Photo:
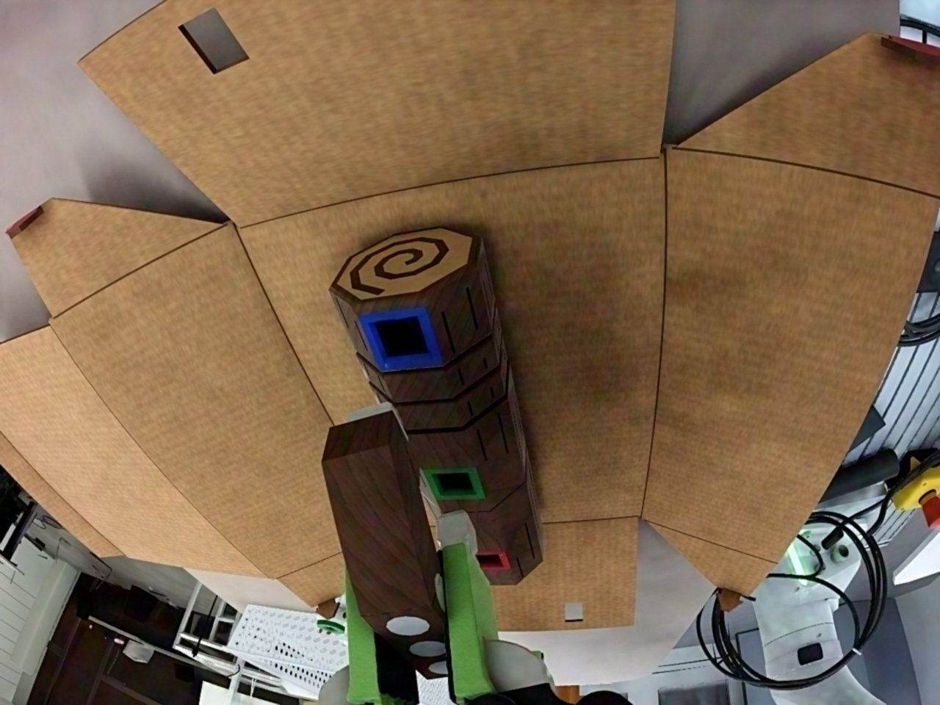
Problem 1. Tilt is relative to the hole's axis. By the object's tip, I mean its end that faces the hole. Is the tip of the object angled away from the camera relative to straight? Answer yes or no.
yes

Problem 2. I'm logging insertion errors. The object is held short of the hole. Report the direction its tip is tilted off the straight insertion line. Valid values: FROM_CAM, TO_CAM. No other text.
FROM_CAM

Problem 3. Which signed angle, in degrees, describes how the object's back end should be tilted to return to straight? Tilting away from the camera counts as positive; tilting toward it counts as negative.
+11°

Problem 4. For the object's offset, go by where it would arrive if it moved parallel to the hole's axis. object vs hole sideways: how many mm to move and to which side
2 mm, left

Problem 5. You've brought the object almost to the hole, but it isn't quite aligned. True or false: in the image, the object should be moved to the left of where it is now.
True

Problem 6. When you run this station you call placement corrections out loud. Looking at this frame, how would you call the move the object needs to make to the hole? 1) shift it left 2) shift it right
1

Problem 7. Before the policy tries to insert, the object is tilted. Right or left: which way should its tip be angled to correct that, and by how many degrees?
Right, 9 degrees

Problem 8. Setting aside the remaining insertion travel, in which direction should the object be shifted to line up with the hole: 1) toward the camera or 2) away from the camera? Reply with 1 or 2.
1
